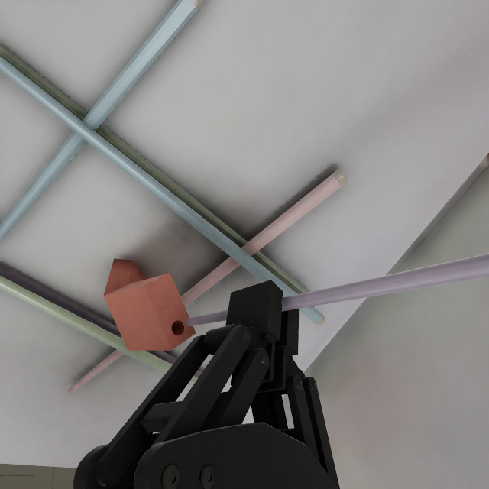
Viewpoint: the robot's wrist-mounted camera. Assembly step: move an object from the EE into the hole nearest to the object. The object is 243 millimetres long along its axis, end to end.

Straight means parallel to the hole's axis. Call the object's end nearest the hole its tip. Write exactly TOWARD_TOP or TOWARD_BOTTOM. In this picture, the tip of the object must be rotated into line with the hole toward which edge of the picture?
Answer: TOWARD_TOP

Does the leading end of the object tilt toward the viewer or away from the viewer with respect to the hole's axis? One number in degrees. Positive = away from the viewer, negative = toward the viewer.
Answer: -9
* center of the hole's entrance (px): (177, 327)
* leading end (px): (188, 322)
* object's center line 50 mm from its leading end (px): (285, 303)
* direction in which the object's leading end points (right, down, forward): [-0.79, 0.25, 0.56]
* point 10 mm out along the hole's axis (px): (190, 327)
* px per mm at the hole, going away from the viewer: 1.9
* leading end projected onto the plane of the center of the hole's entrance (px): (177, 323)
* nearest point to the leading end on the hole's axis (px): (188, 327)
